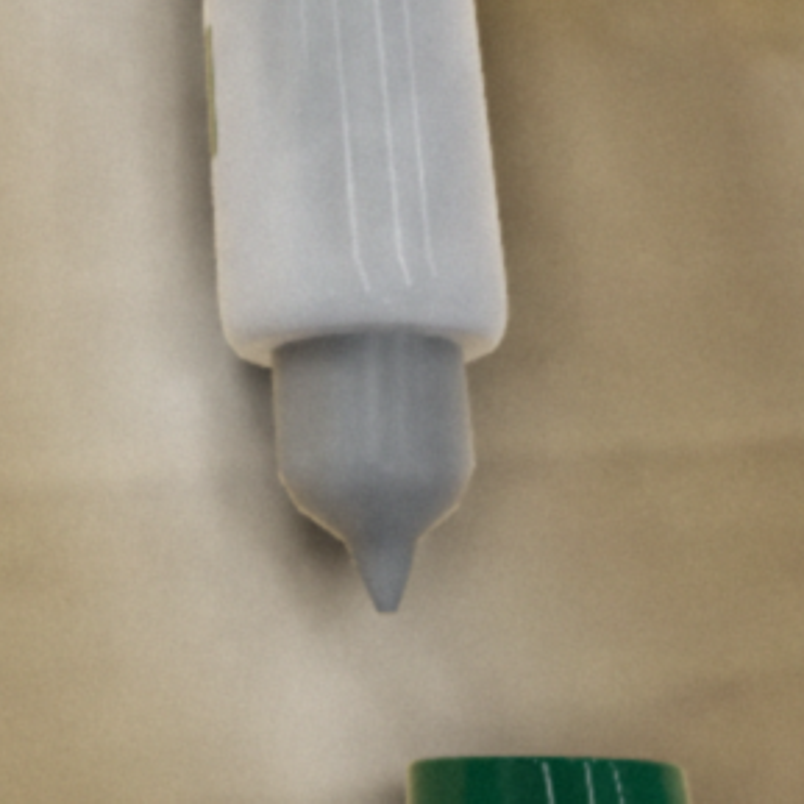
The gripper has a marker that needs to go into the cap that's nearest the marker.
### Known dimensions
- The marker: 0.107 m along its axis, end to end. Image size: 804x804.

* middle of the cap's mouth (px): x=542, y=763
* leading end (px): x=387, y=613
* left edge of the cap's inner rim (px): x=417, y=761
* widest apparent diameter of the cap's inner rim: 250 px
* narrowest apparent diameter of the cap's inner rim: 12 px
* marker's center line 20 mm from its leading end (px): x=358, y=271
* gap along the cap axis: 7.8 mm
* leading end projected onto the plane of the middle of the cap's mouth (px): x=398, y=760
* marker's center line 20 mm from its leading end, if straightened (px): x=361, y=272
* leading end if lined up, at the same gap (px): x=526, y=614
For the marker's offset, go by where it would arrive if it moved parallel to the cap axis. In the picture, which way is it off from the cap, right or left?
left
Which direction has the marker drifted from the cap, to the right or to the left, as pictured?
It has drifted to the left.
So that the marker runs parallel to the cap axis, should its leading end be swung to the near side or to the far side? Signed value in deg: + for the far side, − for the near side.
-1
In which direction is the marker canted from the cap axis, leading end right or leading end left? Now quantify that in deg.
0°
